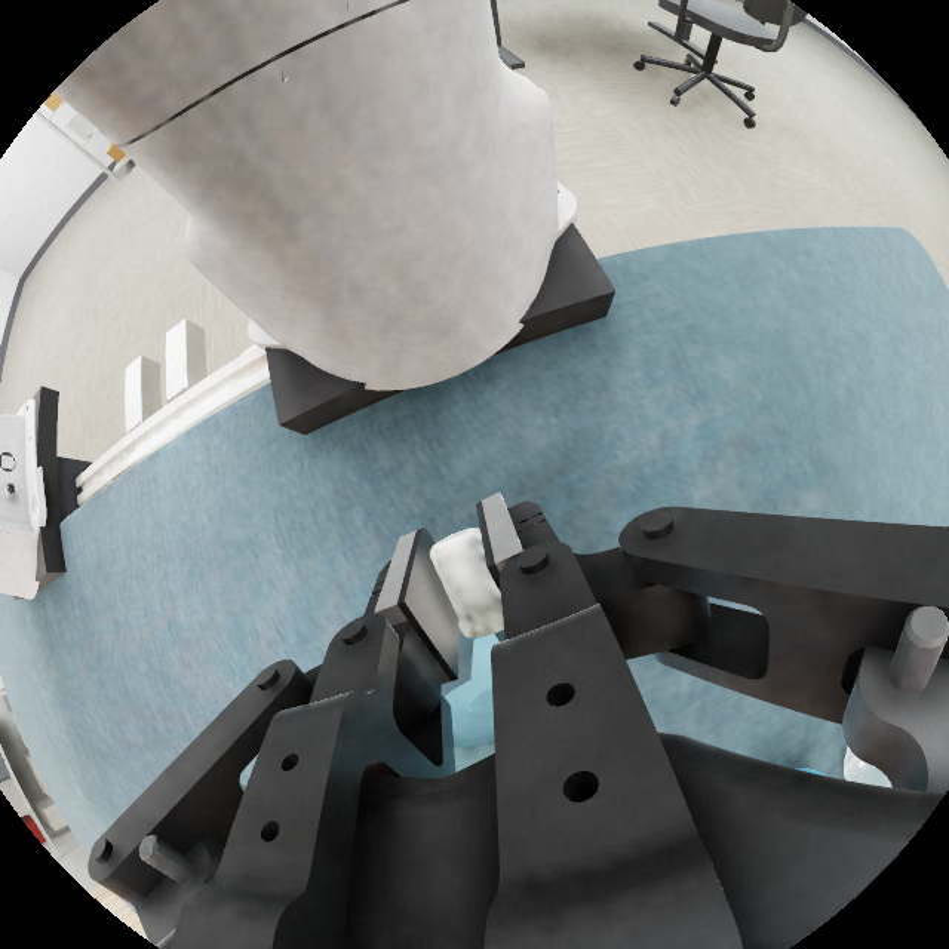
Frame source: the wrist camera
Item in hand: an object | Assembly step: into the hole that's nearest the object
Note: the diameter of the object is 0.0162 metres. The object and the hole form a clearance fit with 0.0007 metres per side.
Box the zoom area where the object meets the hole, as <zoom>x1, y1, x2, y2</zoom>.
<zoom>340, 470, 650, 780</zoom>
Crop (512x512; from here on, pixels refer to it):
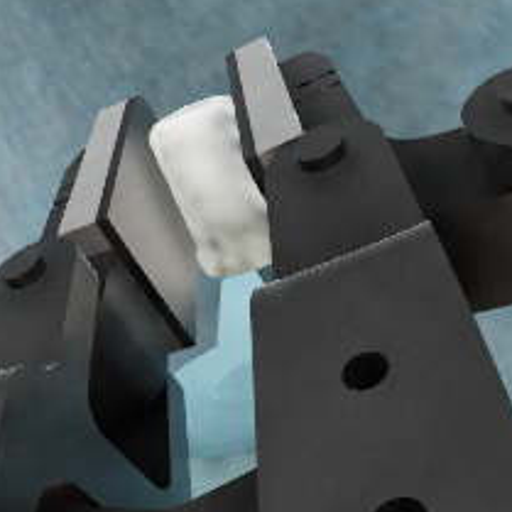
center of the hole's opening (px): [262, 374]
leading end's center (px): [253, 247]
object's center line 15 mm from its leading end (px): [211, 161]
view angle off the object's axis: 67°
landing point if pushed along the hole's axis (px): [312, 375]
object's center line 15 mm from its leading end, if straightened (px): [212, 158]
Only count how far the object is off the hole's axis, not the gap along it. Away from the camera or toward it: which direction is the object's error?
Toward the camera.
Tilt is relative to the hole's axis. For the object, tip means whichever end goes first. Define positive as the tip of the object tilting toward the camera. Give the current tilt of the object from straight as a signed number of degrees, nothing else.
-10
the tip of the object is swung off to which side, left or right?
right
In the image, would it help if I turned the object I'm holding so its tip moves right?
No
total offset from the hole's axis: 12.0 mm
